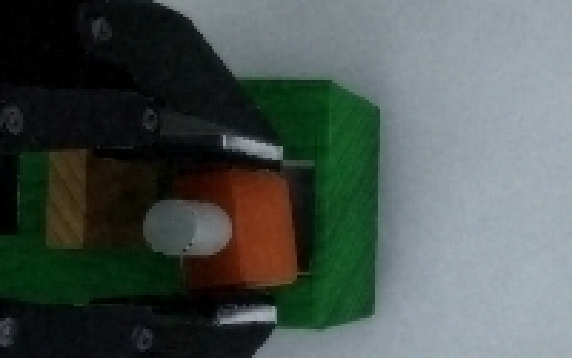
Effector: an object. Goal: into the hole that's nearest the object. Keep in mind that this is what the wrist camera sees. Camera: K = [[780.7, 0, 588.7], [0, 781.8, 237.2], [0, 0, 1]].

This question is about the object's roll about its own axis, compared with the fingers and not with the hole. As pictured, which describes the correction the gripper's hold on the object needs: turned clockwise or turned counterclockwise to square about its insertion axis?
It needs to be turned clockwise.
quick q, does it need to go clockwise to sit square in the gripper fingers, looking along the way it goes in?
yes
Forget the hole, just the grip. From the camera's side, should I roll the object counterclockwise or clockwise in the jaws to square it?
clockwise
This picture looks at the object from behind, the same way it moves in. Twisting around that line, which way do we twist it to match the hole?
Clockwise.
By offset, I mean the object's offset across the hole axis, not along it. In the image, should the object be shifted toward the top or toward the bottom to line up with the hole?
Toward the top
